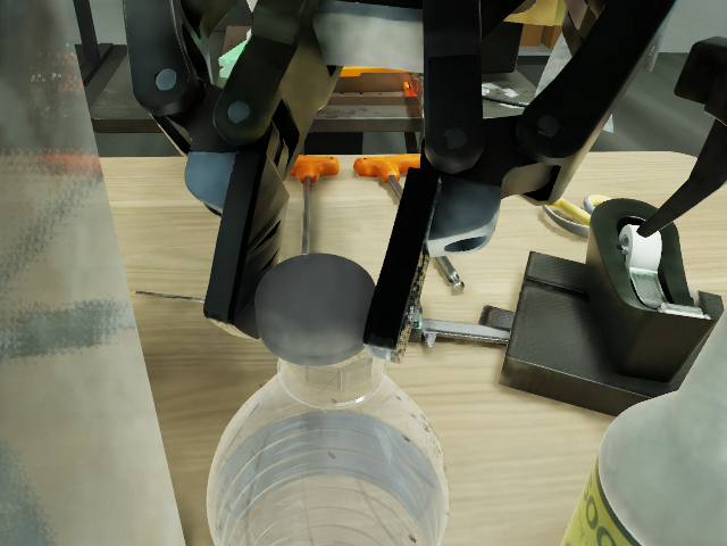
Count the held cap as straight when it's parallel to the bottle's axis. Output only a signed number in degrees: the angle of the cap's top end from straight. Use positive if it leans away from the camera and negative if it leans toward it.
-8
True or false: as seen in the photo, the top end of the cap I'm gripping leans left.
True
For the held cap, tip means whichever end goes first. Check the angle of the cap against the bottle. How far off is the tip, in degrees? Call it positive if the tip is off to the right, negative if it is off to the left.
+2°
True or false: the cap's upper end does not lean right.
true
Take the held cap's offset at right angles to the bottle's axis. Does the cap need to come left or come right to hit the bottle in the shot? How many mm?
Right, 3.4 mm
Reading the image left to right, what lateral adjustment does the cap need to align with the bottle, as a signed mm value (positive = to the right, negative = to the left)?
+3.4 mm
